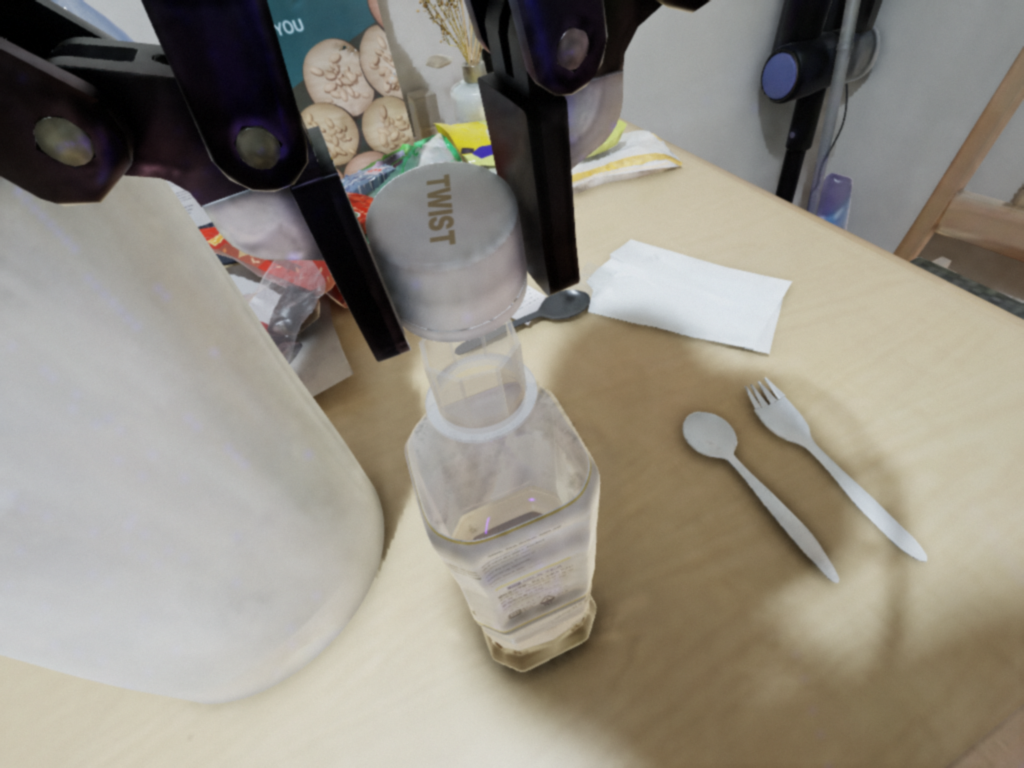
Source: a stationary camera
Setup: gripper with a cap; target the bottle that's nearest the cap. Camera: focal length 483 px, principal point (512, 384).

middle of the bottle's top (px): (468, 342)
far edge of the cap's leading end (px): (445, 235)
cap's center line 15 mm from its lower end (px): (445, 235)
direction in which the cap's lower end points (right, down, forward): [0.06, 0.48, 0.87]
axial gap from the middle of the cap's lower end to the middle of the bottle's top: 18 mm
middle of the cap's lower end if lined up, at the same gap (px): (454, 285)
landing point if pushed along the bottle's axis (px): (471, 341)
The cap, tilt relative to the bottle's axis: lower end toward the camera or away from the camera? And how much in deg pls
away, 13 deg
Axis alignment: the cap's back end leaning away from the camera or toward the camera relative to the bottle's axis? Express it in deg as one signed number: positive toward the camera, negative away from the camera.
13
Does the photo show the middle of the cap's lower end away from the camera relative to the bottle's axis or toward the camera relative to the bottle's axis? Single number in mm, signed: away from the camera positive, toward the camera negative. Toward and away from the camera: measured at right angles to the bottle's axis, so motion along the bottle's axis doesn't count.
0
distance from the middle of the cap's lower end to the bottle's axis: 1 mm
